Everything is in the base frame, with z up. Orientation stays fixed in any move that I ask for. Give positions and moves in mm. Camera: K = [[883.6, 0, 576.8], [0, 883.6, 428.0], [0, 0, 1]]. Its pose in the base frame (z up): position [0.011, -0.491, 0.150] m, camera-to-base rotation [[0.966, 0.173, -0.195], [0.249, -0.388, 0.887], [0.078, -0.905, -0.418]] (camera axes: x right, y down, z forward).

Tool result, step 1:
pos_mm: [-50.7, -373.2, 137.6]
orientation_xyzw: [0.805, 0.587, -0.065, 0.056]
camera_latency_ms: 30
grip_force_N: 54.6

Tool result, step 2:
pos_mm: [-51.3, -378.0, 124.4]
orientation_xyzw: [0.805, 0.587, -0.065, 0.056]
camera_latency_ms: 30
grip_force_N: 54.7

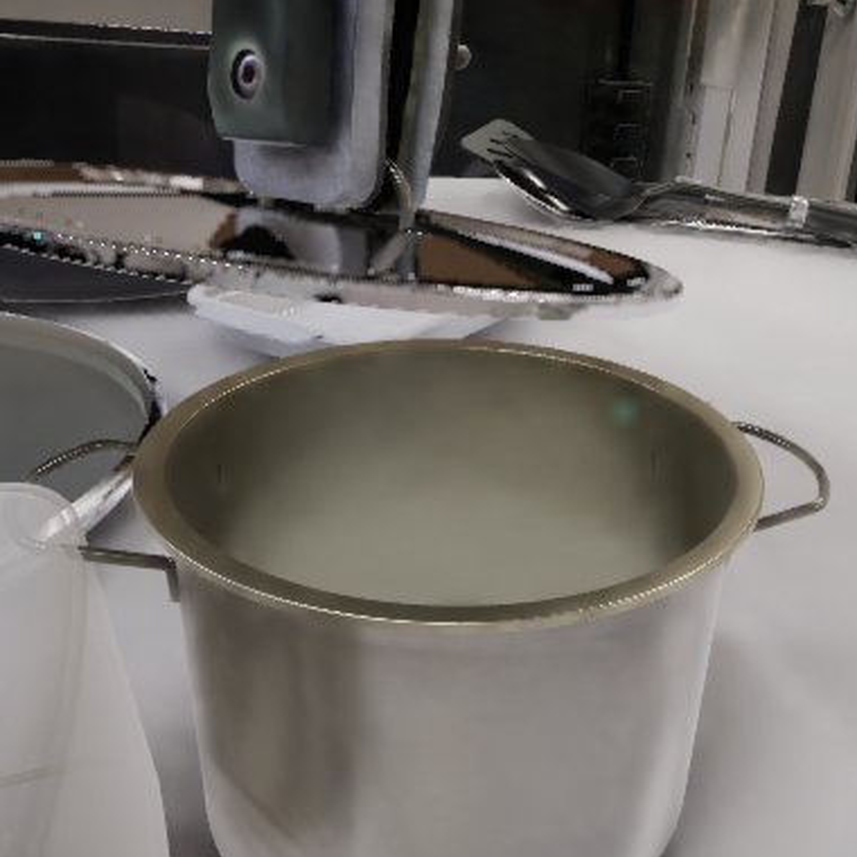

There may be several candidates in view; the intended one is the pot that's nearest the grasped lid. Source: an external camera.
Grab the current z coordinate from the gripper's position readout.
124.4 mm
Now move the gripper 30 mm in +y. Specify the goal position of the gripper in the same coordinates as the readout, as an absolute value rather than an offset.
[-51.3, -348.0, 124.4]
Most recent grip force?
54.7 N
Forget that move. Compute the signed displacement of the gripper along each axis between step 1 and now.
[-0.6, -4.8, -13.2]
